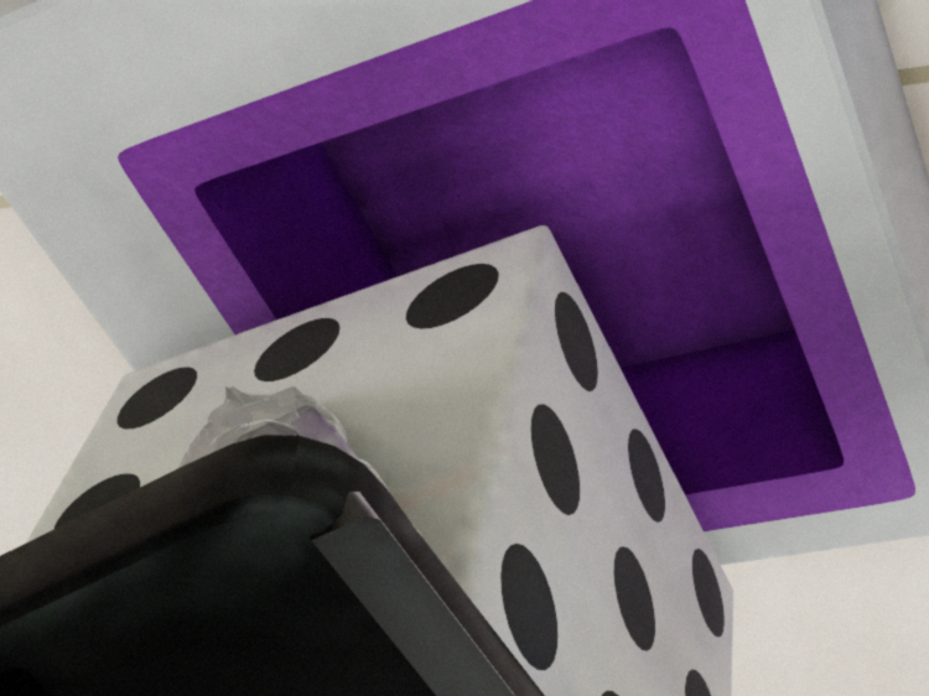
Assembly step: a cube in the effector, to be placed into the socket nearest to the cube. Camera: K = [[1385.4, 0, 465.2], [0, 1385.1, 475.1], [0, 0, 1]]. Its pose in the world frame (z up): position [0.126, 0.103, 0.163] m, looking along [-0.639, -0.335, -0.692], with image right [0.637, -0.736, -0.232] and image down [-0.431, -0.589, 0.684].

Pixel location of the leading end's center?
(435, 483)

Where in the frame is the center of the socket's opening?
(524, 329)

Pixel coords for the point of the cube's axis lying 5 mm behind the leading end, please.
(427, 510)

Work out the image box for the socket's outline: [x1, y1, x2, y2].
[189, 22, 848, 540]

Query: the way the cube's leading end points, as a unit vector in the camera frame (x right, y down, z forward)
[0.16, -0.64, 0.75]

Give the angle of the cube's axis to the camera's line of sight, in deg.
42°

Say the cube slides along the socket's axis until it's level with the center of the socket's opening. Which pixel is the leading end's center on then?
(459, 416)

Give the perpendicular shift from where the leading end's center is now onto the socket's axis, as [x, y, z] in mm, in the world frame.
[17.2, 4.2, 0.0]

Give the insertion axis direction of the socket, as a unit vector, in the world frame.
[0.00, 0.00, -1.00]

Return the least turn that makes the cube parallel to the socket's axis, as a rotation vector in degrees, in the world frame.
[-1, -6, 0]

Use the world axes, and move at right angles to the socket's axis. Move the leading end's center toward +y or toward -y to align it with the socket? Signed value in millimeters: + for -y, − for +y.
-4

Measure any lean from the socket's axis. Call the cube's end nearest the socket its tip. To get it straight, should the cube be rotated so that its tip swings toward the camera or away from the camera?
Toward the camera

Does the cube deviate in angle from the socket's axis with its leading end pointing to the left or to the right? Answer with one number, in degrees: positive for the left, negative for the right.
3

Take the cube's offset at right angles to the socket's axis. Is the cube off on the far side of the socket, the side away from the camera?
Yes

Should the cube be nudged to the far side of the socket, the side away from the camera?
No

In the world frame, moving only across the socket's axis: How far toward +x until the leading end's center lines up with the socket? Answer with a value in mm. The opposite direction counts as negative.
17

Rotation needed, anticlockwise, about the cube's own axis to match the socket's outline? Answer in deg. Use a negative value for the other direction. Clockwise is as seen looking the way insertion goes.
-2

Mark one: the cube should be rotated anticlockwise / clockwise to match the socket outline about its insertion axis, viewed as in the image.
clockwise
